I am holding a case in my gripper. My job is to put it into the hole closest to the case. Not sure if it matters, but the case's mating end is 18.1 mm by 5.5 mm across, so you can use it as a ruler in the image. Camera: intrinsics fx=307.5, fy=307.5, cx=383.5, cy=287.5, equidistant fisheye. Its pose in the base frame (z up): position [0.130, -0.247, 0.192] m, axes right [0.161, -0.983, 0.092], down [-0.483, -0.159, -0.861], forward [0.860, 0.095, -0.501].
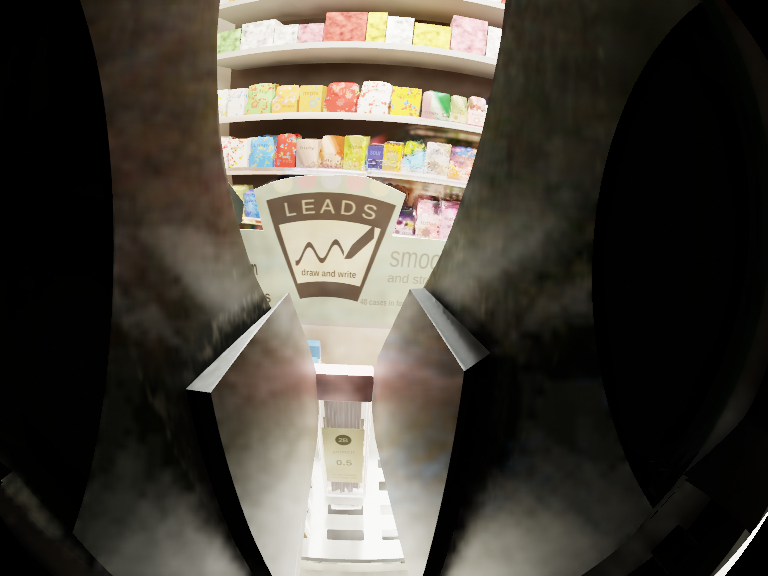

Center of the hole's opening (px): (345, 509)
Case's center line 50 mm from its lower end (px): (343, 422)
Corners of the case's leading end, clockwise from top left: (325, 486), (365, 488), (365, 498), (324, 496)
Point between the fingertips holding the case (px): (342, 372)
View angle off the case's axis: 29°
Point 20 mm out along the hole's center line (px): (345, 496)
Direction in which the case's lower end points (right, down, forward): [-0.07, 0.92, 0.39]
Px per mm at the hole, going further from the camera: 1.8
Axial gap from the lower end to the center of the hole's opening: 20.4 mm
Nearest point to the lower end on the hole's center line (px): (345, 496)
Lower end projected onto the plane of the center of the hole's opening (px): (345, 506)
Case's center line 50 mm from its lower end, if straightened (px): (344, 437)
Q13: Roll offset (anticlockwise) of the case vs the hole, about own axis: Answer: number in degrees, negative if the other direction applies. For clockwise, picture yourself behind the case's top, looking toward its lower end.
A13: -1
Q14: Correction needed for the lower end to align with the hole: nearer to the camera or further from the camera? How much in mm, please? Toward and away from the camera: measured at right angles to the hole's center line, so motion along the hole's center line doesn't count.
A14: Nearer, 1.7 mm
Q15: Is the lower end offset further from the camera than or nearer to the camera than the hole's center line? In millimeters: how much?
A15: Further, 1.7 mm
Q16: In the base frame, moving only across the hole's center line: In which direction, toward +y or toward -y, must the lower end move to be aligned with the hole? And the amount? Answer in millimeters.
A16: -y, 0.2 mm
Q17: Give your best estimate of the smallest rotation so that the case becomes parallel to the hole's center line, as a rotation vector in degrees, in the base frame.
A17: [2, -7, 0]
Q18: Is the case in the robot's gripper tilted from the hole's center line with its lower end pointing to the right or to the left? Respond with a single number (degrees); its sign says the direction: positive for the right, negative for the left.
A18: 1
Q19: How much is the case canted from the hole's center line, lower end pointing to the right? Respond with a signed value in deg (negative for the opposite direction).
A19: 1
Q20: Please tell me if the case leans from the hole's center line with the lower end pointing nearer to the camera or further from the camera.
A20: Nearer
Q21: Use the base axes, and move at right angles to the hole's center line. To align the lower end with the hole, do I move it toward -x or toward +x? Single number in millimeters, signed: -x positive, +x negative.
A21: 1.7
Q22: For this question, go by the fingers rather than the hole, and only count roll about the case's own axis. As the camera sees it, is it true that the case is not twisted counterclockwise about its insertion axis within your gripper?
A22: Yes
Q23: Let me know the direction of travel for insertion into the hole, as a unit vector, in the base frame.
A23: [0.00, 0.00, -1.00]
